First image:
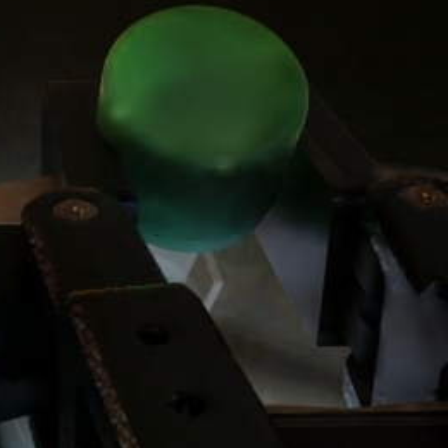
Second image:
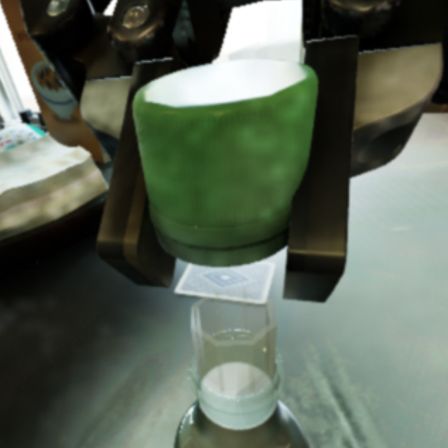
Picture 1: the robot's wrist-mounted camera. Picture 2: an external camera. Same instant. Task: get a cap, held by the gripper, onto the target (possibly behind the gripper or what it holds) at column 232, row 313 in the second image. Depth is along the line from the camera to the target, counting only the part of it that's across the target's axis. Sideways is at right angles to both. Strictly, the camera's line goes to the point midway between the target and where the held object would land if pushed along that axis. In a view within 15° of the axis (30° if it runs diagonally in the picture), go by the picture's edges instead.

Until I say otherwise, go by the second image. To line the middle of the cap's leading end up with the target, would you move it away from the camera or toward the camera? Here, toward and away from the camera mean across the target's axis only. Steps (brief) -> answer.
The second image: lower end at (224, 224), target at (232, 313)
The first image: lower end at (181, 173), target at (156, 272)
Let g be the gap along the axis, d the offset away from the second image's camera, and s the offset to the right in the second image
s ≈ -0.4 mm
In the second image it looks 16.2 mm out along the axis: 0.72 g + 0.7 d = 16.2
In the first image it looks 14.1 mm out along the axis: 0.43 g - 0.7 d - 0.57 s = 14.1
Solving: g = 26.1 mm, d = -3.8 mm
Final answer: away
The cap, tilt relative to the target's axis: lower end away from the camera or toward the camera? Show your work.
If it were straight, the cap would be seen about 60° from end-on
It's seen about 57° from end-on
Its rear end leans 60 - 57 = 3° toward the camera, so its lower end points away from the camera
Final answer: away
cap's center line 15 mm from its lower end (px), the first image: (197, 114)
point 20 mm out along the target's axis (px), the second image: (227, 241)
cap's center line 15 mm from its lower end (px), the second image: (222, 139)
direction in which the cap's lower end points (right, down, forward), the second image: [0.14, 0.72, 0.68]
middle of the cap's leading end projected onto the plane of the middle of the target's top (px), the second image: (231, 325)
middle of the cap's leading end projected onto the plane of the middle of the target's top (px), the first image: (151, 251)
